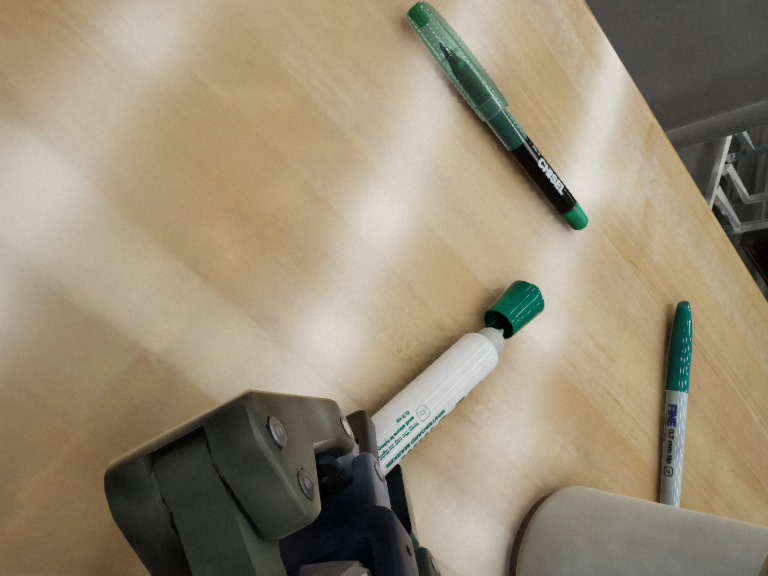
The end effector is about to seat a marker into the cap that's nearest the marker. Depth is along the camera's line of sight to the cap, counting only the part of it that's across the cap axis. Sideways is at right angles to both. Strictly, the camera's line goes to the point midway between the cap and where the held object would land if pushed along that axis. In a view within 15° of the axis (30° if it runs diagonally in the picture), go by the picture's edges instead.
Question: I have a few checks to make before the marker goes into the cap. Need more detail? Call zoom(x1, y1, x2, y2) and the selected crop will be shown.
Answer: zoom(440, 310, 560, 430)
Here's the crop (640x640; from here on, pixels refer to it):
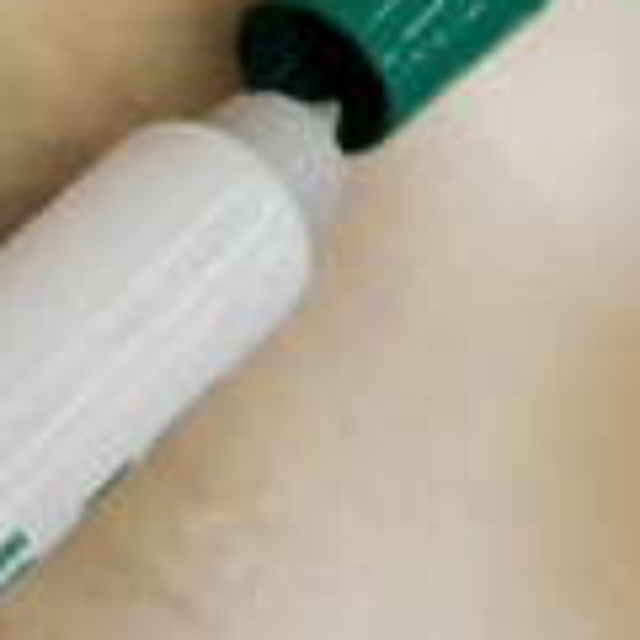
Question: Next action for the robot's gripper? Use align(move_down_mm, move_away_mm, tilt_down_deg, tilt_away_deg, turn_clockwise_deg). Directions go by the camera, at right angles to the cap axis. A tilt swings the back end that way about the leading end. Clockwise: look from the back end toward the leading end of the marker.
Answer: align(-2.8, 0.2, 1, 1, 0)
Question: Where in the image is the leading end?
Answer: (335, 104)
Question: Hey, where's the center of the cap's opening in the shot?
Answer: (311, 78)
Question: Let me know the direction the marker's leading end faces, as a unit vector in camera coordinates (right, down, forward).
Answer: [0.68, -0.49, 0.54]
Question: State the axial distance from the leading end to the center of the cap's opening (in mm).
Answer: 0.3 mm
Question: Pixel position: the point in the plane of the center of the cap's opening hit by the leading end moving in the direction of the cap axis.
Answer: (337, 102)
